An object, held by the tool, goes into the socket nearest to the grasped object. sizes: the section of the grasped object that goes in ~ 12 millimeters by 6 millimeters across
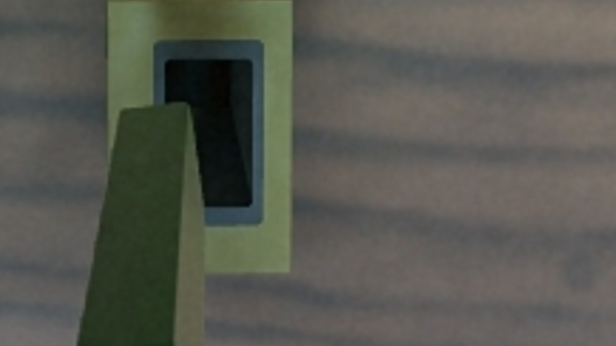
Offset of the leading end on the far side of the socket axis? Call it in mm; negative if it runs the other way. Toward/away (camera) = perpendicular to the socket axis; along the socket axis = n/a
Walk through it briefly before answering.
Leading end at (163, 165), socket at (208, 133)
Gap along the axis ≈ 11.0 mm
Pushed straight in, it lands at (160, 130)
Its miss has a component of 9.8 px towards the camera
Scale that way ≈ 10.59 px/mm
Offset = 9.8 / 10.59 = 0.9 mm
So: -0.9

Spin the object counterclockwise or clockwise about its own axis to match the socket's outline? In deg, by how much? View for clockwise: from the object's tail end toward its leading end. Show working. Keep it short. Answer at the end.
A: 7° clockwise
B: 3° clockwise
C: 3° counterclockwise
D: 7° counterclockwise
Across its leading end, its midline runs from (128, 169) to (197, 161)
Matched to the socket, that would run from (128, 165) to (198, 165)
So it's rolled about 7° counterclockwise
So: A

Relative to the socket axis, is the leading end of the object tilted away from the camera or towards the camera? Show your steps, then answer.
If it were straight, the object would be seen about 17° from end-on
It's seen about 16° from end-on
Its tail end leans 17 - 16 = 1° towards the camera, so its leading end points away from the camera
So: Away

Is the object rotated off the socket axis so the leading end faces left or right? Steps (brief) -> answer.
Leading end at (163, 165)
30 mm back along its center line: (152, 279)
If it were straight, that would be at (174, 287)
The difference has a component of 20.5 px left
At about 13.8 px/mm, that's 20.5 / 13.8 = 1.5 mm
Its tail end leans asin(1.5 / 30) = 3° that way, so its leading end points right
So: Right
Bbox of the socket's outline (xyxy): [164, 58, 253, 207]
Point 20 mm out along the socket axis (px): (220, 201)
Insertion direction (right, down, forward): [0.00, -0.16, 0.99]
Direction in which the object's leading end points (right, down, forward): [0.05, -0.14, 0.99]
